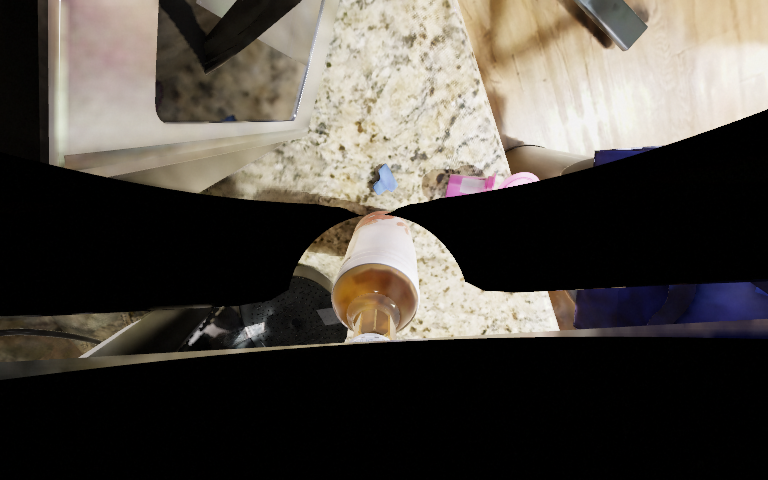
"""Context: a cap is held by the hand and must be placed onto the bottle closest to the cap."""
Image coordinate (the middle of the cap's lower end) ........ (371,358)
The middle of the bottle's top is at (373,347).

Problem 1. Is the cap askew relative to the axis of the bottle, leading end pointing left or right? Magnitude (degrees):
right, 1 deg
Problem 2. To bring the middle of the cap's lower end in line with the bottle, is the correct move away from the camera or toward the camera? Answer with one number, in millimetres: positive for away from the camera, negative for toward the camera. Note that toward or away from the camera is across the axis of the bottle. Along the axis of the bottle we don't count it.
4.5
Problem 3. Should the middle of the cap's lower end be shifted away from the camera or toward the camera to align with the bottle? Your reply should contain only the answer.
away
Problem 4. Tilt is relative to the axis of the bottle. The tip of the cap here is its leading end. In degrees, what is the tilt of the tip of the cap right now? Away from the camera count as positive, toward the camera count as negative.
+4°
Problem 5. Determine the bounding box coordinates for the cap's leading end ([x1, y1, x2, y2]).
[343, 332, 399, 383]
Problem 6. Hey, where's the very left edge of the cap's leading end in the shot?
(342,355)
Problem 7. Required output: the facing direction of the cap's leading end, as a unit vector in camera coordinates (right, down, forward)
[0.03, -0.26, 0.97]
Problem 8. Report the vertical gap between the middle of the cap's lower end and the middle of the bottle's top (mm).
15.5 mm
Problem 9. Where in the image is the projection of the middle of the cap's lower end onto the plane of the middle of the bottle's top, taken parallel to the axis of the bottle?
(373,340)
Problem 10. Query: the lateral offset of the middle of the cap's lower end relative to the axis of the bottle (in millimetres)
4.6 mm
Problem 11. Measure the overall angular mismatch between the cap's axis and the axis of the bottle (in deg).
5 deg
